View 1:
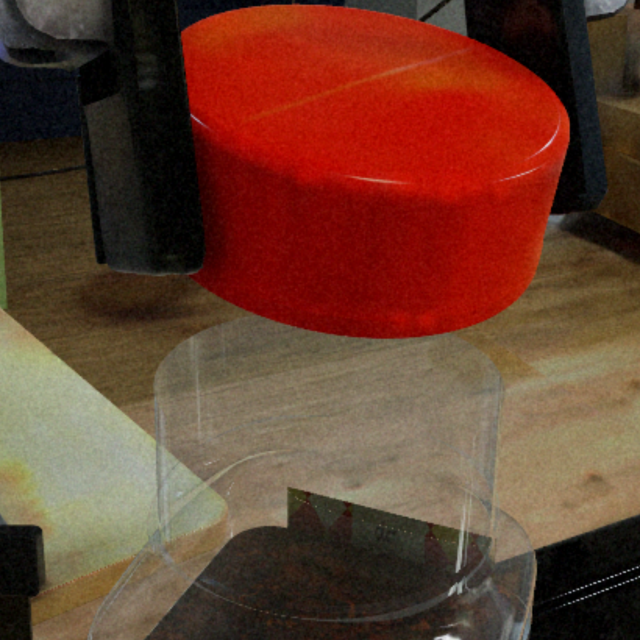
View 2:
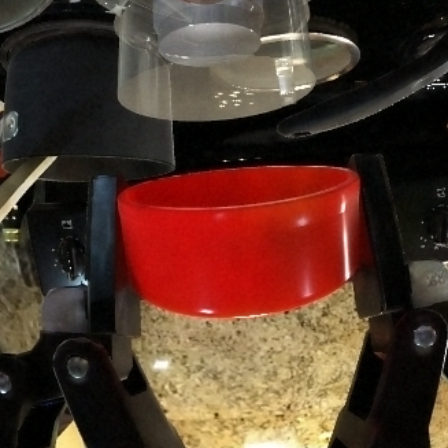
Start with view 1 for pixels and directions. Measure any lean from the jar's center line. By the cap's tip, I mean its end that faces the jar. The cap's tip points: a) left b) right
a
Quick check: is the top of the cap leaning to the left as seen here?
No.
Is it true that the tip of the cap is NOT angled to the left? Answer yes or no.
no
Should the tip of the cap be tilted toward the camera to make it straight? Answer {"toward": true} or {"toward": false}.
{"toward": true}
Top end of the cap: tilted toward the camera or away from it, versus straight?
Toward
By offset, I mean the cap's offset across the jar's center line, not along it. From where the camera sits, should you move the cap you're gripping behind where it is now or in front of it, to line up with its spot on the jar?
In front
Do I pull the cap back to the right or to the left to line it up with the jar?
left
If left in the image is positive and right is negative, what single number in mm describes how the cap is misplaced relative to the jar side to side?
-1.2 mm
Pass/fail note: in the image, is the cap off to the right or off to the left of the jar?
Off to the right
